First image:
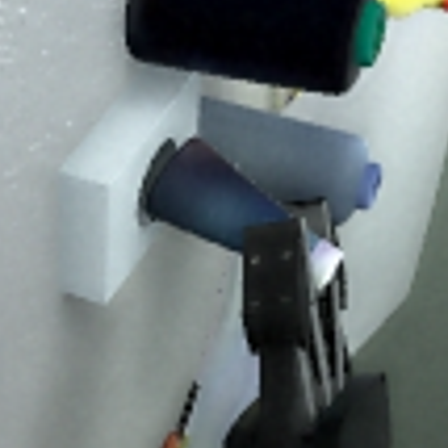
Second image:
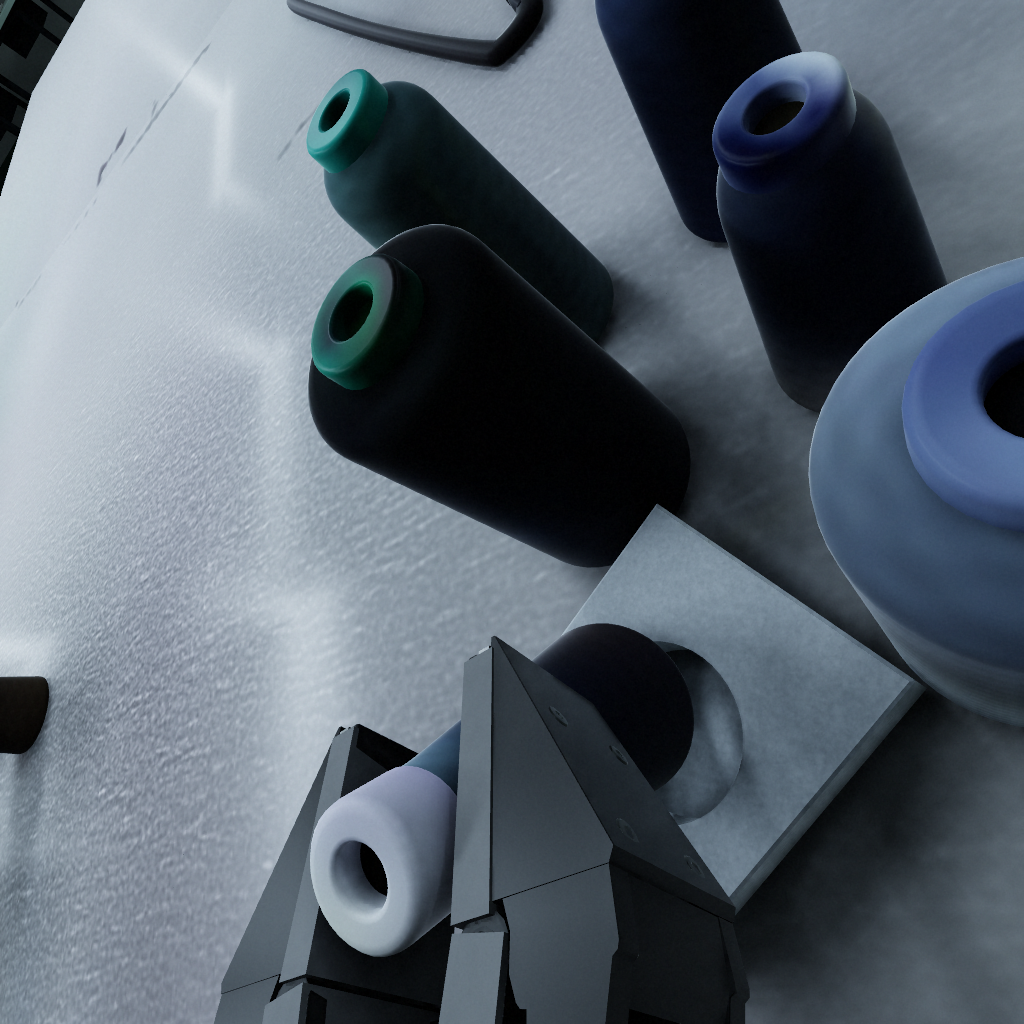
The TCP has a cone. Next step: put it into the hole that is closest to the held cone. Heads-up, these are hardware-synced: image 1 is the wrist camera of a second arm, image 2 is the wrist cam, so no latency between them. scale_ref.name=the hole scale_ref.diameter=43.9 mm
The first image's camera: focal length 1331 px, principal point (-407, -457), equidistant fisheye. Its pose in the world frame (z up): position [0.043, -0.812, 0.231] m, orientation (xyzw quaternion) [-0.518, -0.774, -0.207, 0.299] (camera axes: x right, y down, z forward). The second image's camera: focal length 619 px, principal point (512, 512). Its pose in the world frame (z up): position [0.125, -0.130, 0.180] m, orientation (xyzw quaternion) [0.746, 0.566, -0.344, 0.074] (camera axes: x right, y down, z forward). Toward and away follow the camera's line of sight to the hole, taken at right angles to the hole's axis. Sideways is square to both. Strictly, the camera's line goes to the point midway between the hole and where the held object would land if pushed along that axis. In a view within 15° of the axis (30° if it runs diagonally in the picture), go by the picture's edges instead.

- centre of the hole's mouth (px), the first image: (157, 183)
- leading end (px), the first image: (170, 173)
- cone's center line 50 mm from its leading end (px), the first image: (258, 228)
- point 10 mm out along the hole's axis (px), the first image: (176, 188)
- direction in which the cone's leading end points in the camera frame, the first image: [-0.60, -0.29, 0.74]
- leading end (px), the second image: (611, 706)
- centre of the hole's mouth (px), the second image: (654, 729)
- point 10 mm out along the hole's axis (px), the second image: (637, 728)
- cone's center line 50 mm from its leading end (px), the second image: (515, 772)
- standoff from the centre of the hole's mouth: 7 mm
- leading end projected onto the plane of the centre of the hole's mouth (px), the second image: (624, 707)
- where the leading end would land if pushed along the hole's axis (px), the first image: (156, 170)
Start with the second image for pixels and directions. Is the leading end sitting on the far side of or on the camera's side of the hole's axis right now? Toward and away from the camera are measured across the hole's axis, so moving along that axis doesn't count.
far side
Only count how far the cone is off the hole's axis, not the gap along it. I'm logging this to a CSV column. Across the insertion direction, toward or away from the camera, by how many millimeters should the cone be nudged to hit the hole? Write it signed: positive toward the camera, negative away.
9
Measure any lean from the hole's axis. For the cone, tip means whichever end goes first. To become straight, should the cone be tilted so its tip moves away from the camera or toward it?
It should be tilted so its tip moves toward the camera.
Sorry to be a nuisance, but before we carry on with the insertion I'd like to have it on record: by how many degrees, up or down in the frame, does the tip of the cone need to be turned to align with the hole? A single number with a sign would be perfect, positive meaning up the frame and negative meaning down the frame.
-16°
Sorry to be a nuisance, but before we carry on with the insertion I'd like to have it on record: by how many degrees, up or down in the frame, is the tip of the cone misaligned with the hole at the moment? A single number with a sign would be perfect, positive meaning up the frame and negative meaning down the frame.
+16°
